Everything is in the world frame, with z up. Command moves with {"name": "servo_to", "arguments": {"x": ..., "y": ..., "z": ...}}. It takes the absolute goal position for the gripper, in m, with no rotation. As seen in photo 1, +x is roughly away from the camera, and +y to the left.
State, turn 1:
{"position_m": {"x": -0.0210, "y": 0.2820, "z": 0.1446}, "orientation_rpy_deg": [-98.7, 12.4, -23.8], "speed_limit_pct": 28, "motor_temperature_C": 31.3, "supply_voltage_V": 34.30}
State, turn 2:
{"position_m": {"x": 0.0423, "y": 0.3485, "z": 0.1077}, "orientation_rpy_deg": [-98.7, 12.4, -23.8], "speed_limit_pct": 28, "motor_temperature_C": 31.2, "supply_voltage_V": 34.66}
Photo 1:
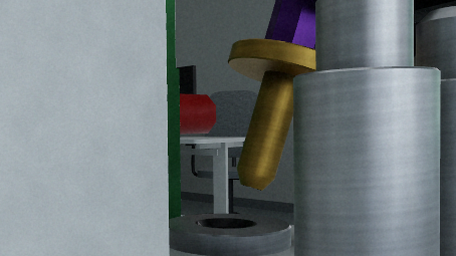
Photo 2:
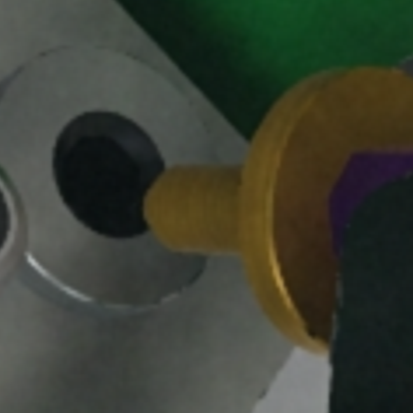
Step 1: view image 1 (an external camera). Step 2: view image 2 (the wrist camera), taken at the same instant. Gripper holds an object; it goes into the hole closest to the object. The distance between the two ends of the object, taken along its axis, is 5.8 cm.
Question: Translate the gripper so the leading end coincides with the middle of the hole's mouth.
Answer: {"name": "servo_to", "arguments": {"x": 0.0421, "y": 0.3538, "z": 0.1003}}
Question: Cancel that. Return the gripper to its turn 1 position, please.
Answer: {"name": "servo_to", "arguments": {"x": -0.0210, "y": 0.2820, "z": 0.1446}}
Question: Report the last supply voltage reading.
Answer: 34.66 V
